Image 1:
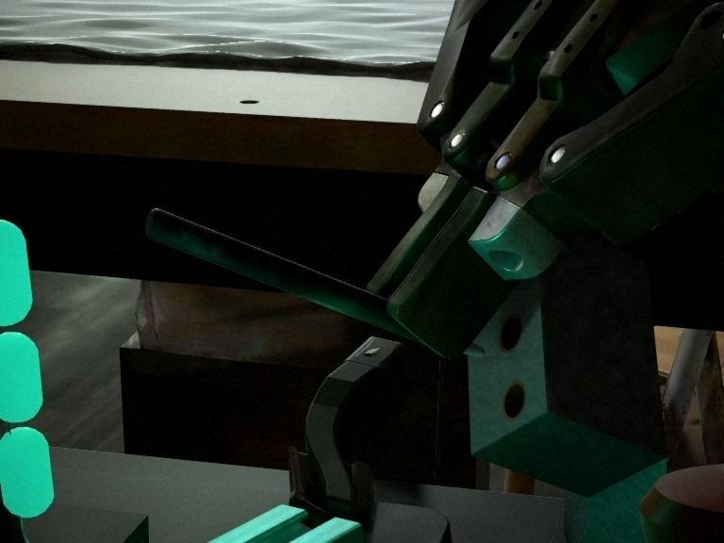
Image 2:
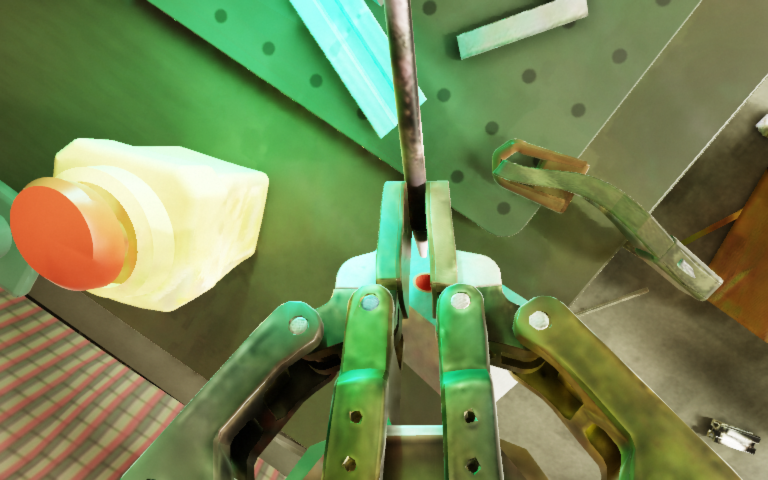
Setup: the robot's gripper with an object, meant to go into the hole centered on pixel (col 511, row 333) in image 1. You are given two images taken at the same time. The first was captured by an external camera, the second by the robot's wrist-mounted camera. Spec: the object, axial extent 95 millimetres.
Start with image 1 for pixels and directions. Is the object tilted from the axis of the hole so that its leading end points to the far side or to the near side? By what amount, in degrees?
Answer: 1° to the near side
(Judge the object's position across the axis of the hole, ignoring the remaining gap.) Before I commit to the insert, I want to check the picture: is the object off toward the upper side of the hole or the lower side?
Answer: It's off toward the lower side in the picture.
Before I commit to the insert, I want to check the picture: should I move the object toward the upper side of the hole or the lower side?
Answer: Move it toward the upper side in the picture.
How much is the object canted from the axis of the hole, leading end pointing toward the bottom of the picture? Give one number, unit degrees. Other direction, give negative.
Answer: -1
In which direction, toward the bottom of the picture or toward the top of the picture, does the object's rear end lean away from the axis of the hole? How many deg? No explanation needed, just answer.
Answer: 1° down
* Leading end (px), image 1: (482, 352)
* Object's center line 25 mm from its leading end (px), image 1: (401, 321)
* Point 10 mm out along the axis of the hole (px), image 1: (480, 320)
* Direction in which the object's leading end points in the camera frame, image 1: [0.81, 0.32, 0.49]
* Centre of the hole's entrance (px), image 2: (426, 282)
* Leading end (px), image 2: (423, 256)
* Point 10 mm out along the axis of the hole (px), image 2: (424, 261)
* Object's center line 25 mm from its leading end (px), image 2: (417, 196)
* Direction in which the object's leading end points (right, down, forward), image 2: [0.13, 0.77, 0.62]
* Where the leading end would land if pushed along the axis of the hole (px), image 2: (424, 268)
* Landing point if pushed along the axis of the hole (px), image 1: (501, 359)
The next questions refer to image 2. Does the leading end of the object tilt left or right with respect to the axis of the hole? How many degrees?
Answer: 1° left
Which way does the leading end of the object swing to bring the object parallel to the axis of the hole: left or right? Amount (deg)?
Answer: 1° right
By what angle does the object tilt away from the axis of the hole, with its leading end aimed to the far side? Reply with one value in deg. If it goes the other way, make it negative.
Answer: -1
